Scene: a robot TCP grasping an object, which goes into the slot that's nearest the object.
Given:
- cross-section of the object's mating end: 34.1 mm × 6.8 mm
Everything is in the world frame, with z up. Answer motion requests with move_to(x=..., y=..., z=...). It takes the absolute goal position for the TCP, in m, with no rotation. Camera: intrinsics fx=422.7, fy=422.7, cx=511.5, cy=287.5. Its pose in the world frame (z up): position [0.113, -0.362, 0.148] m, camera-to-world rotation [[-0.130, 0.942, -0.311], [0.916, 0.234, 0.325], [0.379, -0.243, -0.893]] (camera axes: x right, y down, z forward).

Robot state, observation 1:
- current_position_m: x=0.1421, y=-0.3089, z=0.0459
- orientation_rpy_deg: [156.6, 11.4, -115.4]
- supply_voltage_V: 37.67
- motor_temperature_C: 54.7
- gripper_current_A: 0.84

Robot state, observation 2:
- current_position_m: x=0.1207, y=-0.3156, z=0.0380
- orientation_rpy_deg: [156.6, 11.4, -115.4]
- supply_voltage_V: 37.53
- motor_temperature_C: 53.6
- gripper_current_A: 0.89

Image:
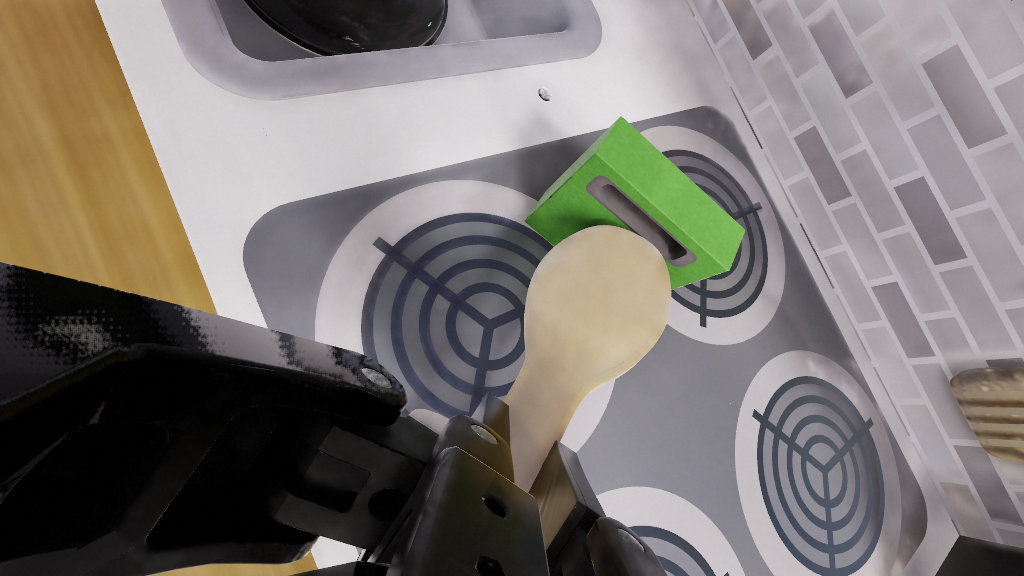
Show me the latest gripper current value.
0.89 A
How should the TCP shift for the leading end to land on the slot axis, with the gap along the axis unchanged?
move_to(x=0.1199, y=-0.3173, z=0.0443)
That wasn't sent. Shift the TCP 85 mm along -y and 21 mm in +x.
move_to(x=0.1417, y=-0.4006, z=0.0380)
